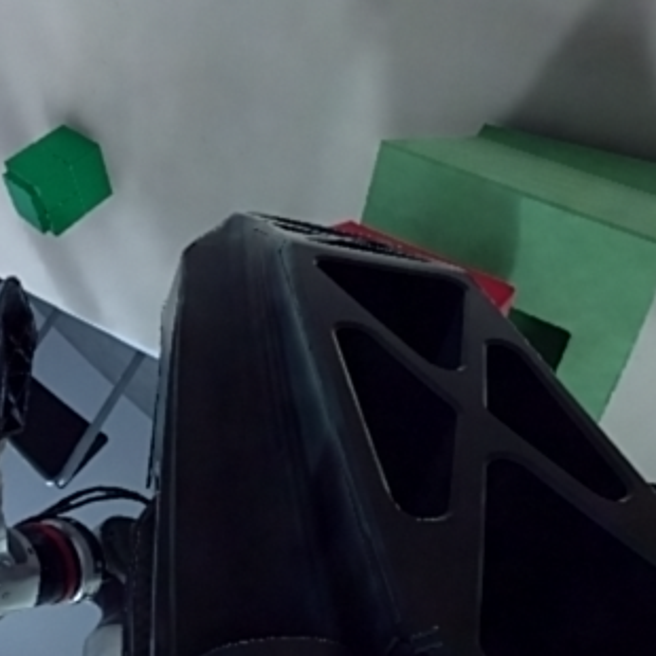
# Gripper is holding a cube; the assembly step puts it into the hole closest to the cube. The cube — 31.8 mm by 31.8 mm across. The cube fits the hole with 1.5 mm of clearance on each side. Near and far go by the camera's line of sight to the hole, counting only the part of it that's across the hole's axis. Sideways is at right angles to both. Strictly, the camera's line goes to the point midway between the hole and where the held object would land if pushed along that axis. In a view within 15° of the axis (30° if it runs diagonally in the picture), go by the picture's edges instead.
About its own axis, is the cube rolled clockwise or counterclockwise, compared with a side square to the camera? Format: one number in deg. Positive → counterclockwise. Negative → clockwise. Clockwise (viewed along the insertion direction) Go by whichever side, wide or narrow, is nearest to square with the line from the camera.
30.7

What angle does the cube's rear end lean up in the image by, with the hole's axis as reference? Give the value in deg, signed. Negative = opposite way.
-4.5

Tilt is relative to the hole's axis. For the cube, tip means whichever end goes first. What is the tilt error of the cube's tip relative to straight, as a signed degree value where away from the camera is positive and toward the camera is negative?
+4.0°

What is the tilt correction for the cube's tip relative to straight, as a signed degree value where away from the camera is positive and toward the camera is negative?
-4.0°
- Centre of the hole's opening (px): [451, 375]
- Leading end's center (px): [402, 333]
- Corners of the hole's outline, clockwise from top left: [398, 255], [572, 332], [502, 487], [353, 404]
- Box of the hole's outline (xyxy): [353, 255, 572, 487]
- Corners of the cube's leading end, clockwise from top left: [347, 218], [517, 286], [455, 442], [307, 367]
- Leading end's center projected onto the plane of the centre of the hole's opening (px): [421, 323]
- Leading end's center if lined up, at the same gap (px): [434, 389]
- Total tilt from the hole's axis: 6.0°
